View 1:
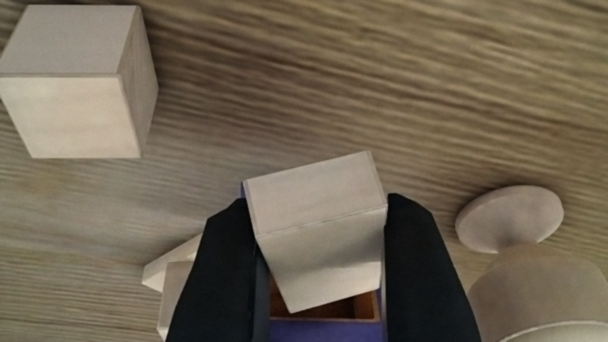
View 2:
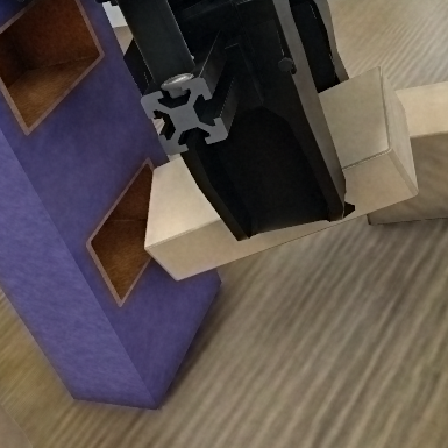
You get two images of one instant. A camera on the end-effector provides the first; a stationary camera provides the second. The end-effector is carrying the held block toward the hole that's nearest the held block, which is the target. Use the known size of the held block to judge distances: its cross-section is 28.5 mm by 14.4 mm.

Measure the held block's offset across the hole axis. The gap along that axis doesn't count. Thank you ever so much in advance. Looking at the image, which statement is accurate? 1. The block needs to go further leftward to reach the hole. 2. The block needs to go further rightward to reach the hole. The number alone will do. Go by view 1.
1
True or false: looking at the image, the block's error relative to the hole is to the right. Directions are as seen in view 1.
True
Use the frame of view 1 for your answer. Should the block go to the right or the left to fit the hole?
It should go to the left.
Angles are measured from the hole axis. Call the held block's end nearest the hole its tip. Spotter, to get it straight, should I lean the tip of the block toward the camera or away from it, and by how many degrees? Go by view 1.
Toward the camera, 16°
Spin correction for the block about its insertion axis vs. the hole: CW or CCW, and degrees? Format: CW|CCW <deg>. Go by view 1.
CW 12
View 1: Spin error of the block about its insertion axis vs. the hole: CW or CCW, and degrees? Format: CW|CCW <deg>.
CCW 12
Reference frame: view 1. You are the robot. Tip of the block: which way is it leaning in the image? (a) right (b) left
a
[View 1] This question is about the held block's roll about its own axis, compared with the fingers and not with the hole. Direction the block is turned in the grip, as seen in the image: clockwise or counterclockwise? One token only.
counterclockwise
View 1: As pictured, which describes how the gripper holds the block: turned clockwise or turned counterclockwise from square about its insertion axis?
It's held turned counterclockwise from square.
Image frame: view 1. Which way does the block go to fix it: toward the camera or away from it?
Away from the camera, 1.8 mm.
